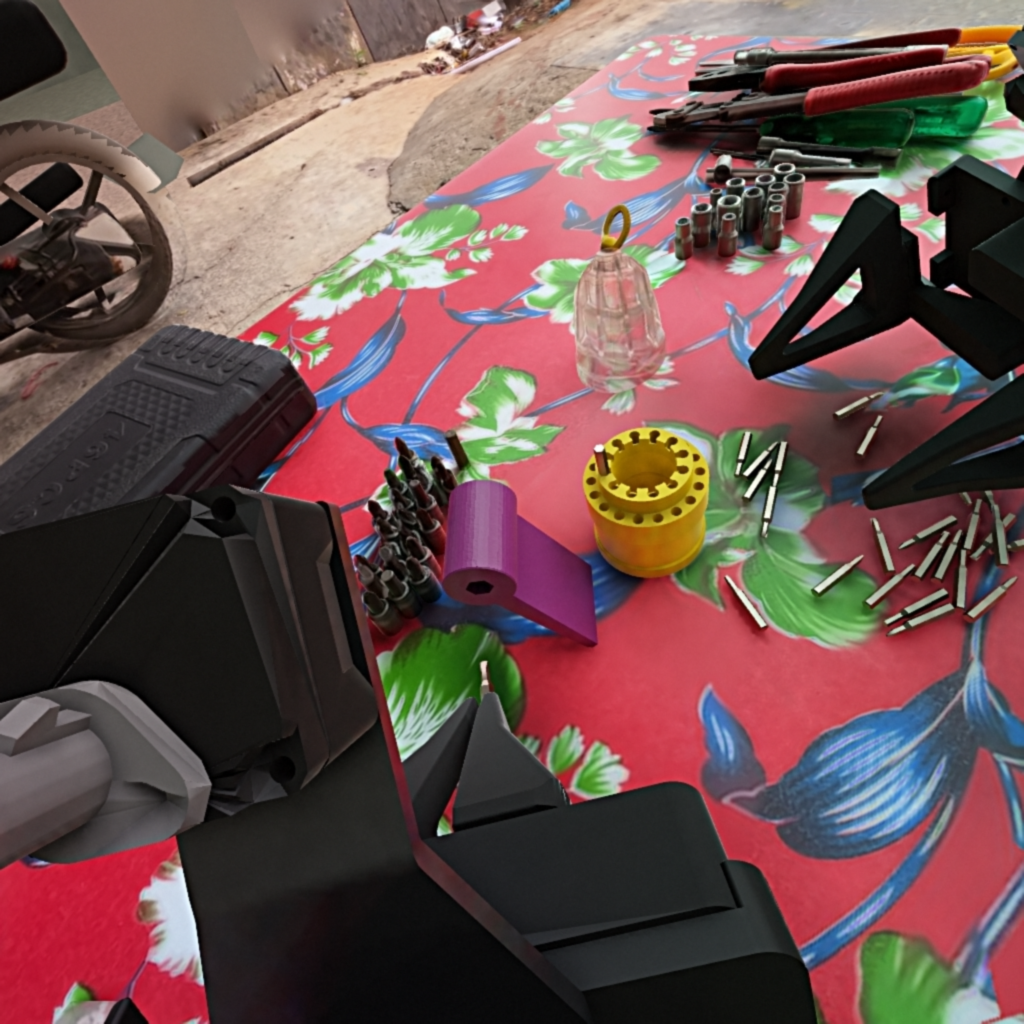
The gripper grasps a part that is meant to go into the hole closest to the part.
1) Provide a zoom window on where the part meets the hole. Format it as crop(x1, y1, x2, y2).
crop(390, 550, 560, 720)
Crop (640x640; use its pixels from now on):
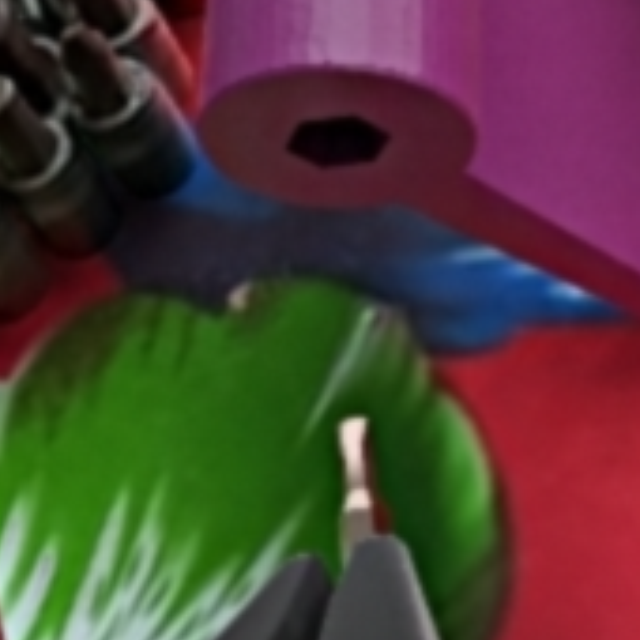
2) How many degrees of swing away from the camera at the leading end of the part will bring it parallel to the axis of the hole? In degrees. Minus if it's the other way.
-5
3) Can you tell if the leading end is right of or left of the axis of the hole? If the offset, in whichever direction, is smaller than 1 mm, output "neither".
right
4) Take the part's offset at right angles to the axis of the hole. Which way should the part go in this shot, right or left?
It should go left.
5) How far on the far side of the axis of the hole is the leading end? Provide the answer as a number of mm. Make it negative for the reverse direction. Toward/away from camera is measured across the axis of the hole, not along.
-3.4
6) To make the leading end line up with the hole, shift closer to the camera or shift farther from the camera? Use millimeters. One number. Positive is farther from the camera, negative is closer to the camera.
3.4
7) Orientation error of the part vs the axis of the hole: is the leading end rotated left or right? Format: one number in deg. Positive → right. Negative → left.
-8
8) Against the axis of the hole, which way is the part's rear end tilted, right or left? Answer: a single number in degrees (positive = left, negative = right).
-8
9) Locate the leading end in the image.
[352, 420]
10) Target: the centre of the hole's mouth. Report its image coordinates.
[337, 142]
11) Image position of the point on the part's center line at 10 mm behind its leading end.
[365, 529]
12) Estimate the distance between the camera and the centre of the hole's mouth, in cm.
22.2 cm
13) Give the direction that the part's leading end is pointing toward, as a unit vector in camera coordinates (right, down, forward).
[-0.14, -0.74, 0.66]
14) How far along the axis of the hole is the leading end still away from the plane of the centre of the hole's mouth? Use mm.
29.2 mm
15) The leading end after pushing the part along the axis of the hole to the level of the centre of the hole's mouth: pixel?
[362, 124]
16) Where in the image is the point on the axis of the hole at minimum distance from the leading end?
[325, 436]
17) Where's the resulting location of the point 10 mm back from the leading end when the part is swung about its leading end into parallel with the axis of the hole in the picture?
[348, 534]
